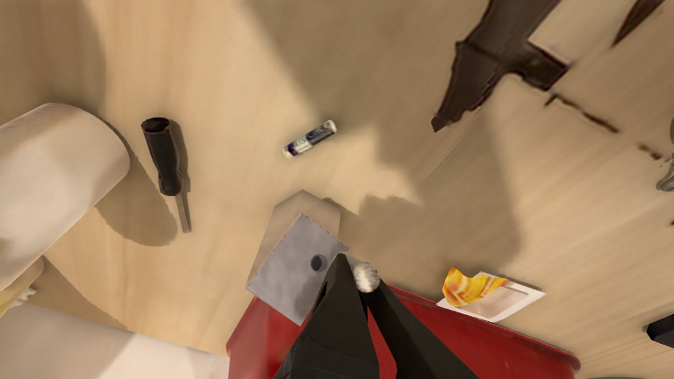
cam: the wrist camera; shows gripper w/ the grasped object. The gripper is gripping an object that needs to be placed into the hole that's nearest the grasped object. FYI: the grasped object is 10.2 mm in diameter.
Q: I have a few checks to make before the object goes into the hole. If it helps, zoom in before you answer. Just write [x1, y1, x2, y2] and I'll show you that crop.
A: [280, 210, 380, 310]
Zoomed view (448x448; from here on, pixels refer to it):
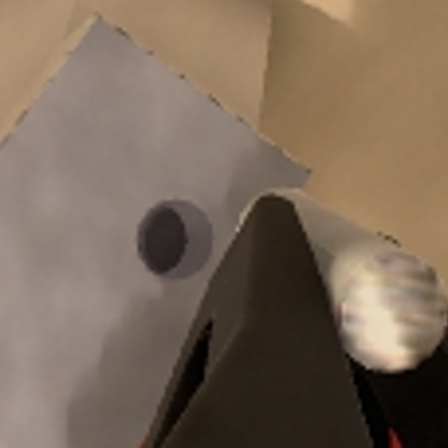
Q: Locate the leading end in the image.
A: [277, 230]
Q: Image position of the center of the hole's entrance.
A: [175, 239]
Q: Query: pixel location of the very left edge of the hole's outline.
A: [136, 239]
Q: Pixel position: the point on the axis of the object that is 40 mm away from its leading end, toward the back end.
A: [380, 302]
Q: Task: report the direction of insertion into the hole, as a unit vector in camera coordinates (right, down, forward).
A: [-0.28, 0.22, 0.93]
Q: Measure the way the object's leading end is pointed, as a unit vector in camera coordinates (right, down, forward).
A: [-0.21, 0.07, 0.98]
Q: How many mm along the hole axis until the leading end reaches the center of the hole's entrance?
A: Can't tell exactly from nearly end-on: roughly 29 to 50 mm. A side view would help.
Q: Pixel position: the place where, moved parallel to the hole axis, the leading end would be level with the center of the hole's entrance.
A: [192, 229]
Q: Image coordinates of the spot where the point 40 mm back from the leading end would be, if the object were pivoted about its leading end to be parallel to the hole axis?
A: [410, 230]
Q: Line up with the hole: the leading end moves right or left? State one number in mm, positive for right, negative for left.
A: -3
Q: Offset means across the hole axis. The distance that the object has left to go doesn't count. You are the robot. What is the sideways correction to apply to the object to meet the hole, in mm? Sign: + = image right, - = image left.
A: -3 mm
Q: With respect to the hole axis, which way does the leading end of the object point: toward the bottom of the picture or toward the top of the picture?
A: Up
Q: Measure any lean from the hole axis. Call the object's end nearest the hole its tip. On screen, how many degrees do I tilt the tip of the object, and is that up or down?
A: 8.9°, down
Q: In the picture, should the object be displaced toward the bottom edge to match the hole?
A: Yes
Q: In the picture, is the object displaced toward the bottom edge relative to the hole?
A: No
